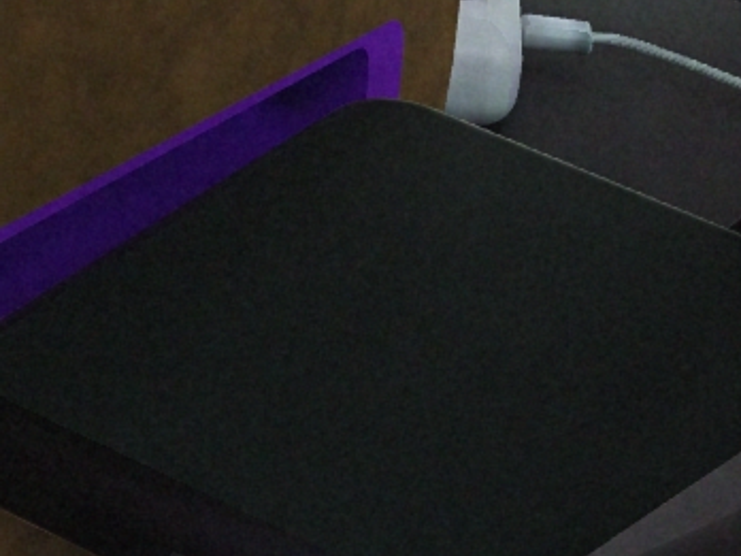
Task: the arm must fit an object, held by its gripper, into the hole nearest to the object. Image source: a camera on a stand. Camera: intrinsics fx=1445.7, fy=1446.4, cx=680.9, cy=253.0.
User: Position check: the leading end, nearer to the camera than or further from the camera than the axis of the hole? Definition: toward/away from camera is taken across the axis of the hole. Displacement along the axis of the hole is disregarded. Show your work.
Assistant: Leading end at [176, 230], hole at [168, 205]
Gap along the axis ≈ 3.2 mm
Pushed straight in, it lands at [150, 221]
Its miss has a component of 11.0 px nearer to the camera
Scale that way ≈ 5.38 px/mm
Offset = 11.0 / 5.38 = 2.0 mm
Final answer: Nearer

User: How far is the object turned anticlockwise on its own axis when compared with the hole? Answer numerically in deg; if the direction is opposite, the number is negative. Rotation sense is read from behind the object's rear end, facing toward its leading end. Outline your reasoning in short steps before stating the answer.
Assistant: Across its leading end, its midline runs from [172, 266] to [179, 194]
Matched to the hole, that would run from [172, 266] to [180, 194]
So it's rolled about 0°
Final answer: 0

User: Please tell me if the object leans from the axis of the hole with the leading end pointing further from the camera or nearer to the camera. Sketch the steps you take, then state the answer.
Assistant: If it were straight, the object would be seen about 59° from end-on
It's seen about 63° from end-on
Its rear end leans 63 - 59 = 4° further from the camera, so its leading end points nearer to the camera
Final answer: Nearer
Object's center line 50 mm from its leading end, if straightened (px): [626, 396]
